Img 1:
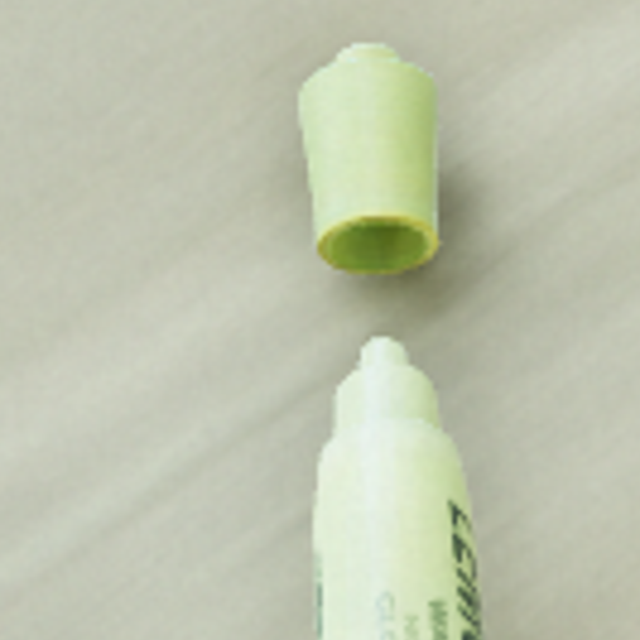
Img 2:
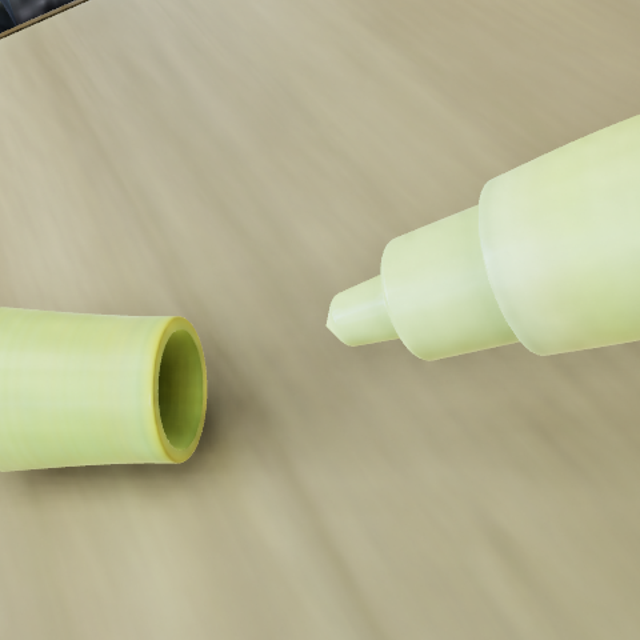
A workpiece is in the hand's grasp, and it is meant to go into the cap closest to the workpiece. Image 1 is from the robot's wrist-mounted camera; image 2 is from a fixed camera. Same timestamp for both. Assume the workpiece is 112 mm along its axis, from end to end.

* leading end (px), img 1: (382, 341)
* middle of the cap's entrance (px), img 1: (378, 246)
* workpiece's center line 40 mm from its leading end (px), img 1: (399, 613)
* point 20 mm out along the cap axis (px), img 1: (386, 389)
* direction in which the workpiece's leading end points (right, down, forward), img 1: [-0.07, -0.80, 0.59]
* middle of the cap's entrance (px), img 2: (181, 389)
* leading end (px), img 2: (326, 326)
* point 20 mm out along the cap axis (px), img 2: (368, 389)
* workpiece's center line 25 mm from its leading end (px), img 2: (586, 246)
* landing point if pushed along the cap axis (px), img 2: (159, 329)
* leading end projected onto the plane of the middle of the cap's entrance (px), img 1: (374, 213)
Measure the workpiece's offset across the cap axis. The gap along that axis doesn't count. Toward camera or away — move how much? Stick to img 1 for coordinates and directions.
8.7 mm away from the camera.
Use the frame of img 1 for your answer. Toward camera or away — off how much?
8.7 mm toward the camera.
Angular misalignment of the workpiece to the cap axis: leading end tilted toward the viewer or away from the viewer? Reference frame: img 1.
away
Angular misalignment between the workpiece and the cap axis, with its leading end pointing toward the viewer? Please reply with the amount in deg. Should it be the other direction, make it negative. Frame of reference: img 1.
-19
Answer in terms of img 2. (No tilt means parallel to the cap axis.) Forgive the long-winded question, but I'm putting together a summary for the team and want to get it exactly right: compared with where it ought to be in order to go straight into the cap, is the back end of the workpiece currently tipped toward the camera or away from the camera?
Toward
